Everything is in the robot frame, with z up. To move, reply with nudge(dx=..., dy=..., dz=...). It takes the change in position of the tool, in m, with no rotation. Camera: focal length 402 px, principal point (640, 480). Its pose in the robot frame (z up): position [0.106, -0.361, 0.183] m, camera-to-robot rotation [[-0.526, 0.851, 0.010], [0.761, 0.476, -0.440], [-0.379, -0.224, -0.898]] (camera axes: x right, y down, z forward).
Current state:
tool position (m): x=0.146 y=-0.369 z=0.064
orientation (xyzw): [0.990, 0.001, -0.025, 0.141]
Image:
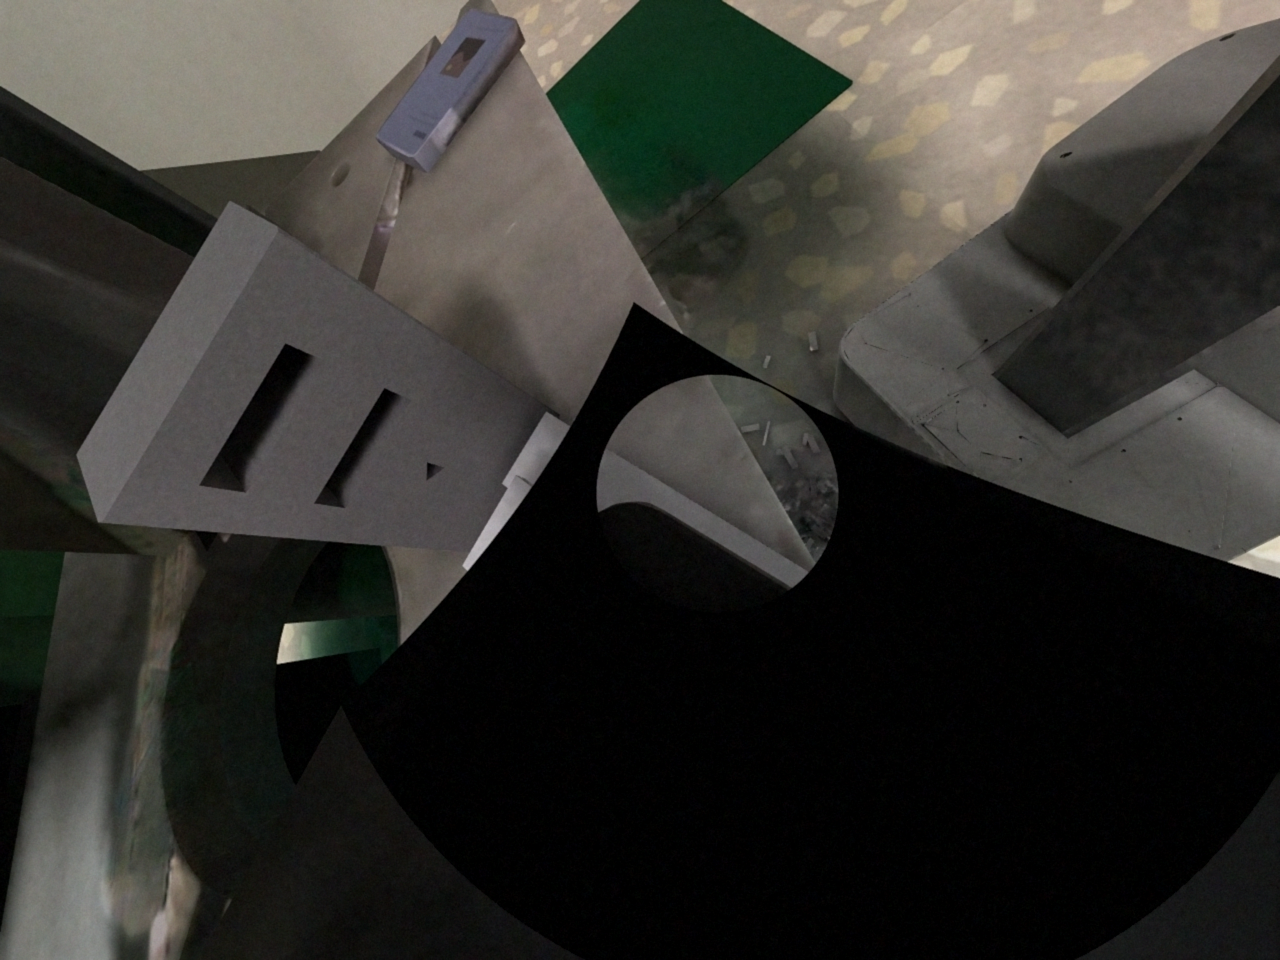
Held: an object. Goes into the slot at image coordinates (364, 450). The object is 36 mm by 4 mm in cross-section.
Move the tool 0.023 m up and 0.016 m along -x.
nudge(dx=-0.016, dy=0.000, dz=0.023)
